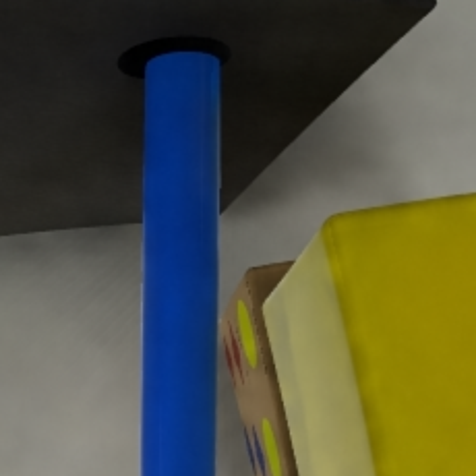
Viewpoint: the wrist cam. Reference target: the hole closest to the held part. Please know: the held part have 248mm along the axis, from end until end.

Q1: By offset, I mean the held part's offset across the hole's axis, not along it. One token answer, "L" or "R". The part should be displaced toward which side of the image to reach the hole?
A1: L
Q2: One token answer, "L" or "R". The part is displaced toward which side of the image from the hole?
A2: R
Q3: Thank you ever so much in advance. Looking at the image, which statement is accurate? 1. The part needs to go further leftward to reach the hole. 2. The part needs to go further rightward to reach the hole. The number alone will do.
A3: 1
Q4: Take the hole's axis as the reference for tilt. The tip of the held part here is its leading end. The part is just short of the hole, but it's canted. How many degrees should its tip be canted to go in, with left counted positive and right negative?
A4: +6°
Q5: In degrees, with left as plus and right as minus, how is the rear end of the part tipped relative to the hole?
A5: +6°
